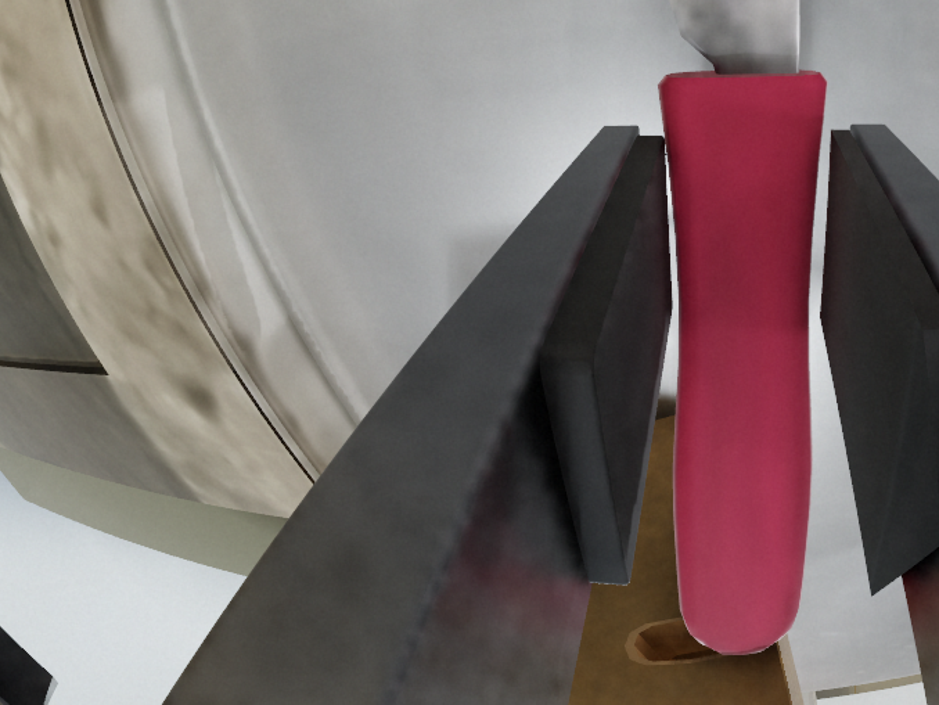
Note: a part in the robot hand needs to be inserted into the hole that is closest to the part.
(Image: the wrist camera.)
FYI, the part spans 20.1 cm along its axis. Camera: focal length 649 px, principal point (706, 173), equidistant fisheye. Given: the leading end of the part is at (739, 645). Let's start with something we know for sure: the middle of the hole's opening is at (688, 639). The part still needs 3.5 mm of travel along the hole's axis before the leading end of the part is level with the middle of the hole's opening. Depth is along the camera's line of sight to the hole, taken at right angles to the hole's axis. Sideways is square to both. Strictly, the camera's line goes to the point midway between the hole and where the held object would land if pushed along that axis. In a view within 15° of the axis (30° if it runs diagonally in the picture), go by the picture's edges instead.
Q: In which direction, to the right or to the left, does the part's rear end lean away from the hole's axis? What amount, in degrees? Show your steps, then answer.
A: Leading end at (739, 645)
50 mm back along its center line: (745, 451)
If it were straight, that would be at (648, 500)
The difference has a component of 110.1 px to the right
At about 7.49 px/mm, that's 110.1 / 7.49 = 14.7 mm
Its rear end leans asin(14.7 / 50) = 17° that way, so its leading end points to the left
=> Right, 17°
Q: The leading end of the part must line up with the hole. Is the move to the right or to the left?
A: Left
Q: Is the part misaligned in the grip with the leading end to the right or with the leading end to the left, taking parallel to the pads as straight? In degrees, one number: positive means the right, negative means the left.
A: 0
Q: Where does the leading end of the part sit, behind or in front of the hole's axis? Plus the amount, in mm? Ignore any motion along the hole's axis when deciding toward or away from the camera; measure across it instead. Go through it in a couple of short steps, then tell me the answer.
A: Leading end at (739, 645), hole at (688, 639)
Gap along the axis ≈ 3.5 mm
Pushed straight in, it lands at (743, 651)
Its miss has a component of 40.2 px toward the viewer
Scale that way ≈ 4.44 px/mm
Offset = 40.2 / 4.44 = 9.1 mm
=> In front, 9.1 mm
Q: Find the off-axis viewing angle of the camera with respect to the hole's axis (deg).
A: 29°
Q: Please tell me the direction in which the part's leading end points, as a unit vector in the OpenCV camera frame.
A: [0.02, 0.96, 0.28]
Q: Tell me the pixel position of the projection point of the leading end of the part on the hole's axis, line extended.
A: (683, 632)
